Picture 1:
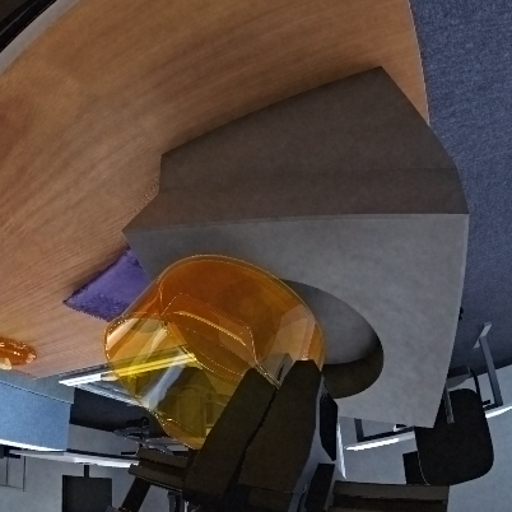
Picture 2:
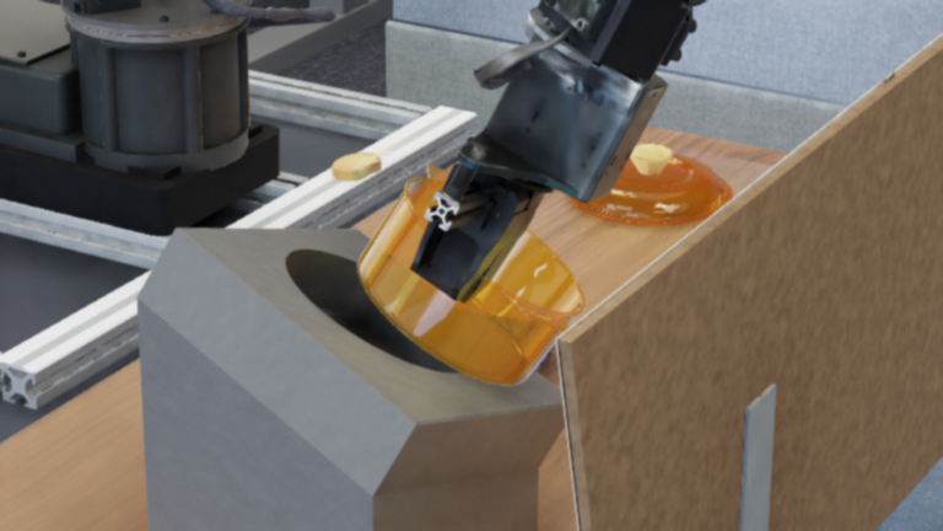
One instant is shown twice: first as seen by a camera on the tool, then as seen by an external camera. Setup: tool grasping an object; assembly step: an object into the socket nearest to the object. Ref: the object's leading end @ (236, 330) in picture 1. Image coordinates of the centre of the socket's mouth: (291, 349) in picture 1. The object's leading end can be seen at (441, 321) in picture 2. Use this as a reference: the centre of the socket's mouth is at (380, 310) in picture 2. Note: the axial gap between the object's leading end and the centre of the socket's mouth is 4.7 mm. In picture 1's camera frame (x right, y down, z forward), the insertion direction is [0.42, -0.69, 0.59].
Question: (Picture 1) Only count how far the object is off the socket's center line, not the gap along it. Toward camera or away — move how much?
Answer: 2.8 mm away from the camera.
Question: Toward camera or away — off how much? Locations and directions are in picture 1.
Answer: 2.8 mm toward the camera.
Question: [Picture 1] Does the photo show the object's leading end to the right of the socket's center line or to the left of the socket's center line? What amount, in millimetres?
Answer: 25.7 mm left
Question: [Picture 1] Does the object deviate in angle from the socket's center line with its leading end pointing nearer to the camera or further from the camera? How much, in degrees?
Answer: 4 degrees further
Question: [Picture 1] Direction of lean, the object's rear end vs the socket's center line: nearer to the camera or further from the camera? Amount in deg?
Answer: 4 degrees nearer
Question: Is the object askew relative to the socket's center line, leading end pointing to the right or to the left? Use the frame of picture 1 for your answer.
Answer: right
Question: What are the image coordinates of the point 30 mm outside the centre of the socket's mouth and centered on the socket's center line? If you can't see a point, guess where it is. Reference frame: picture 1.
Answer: (268, 406)
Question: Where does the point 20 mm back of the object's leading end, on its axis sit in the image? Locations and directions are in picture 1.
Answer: (215, 363)
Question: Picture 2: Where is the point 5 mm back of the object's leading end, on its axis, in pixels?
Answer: (448, 311)
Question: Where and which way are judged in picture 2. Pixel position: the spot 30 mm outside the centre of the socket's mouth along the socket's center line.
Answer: (418, 246)
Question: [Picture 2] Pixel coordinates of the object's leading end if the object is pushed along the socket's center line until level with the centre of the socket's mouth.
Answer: (435, 331)
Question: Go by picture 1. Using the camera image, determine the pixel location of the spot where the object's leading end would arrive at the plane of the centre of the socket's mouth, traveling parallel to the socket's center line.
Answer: (240, 322)
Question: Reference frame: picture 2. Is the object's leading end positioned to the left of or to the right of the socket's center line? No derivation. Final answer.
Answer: right
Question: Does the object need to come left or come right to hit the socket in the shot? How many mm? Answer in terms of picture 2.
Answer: Left, 22.4 mm
